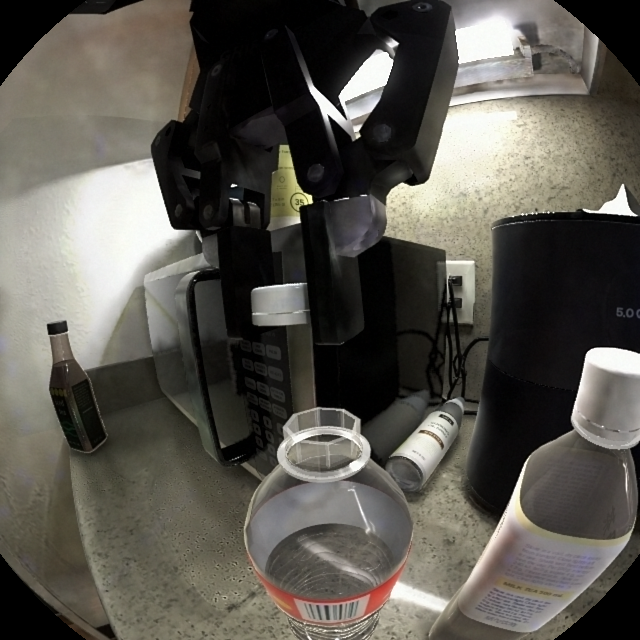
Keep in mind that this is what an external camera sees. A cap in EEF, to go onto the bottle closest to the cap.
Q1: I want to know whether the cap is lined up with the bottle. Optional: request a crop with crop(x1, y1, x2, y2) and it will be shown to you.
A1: crop(180, 250, 440, 510)
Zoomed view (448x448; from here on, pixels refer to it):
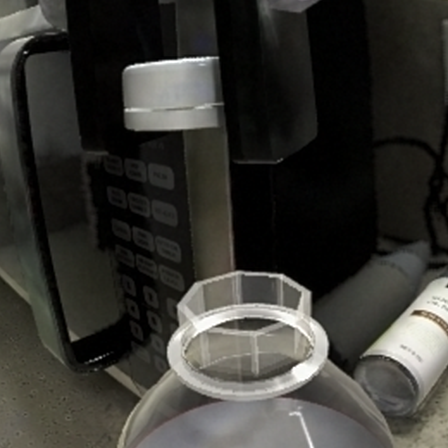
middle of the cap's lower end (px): (200, 121)
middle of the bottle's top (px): (244, 299)
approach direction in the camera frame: [0.05, 0.99, 0.15]
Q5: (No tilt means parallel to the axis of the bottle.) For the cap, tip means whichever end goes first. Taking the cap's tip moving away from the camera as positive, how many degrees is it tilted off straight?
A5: -4°
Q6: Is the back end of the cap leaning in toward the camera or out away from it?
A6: away
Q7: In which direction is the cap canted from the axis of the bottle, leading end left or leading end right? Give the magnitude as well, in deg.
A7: 1 degree right
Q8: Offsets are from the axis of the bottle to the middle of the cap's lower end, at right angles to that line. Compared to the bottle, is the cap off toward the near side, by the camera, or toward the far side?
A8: Toward the far side, 17.1 mm.
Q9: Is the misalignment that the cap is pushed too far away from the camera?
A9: Yes
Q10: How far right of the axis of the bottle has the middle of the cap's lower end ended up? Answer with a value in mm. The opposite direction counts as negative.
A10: -5.7
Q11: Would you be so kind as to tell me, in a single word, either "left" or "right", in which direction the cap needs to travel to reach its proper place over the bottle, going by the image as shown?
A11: right
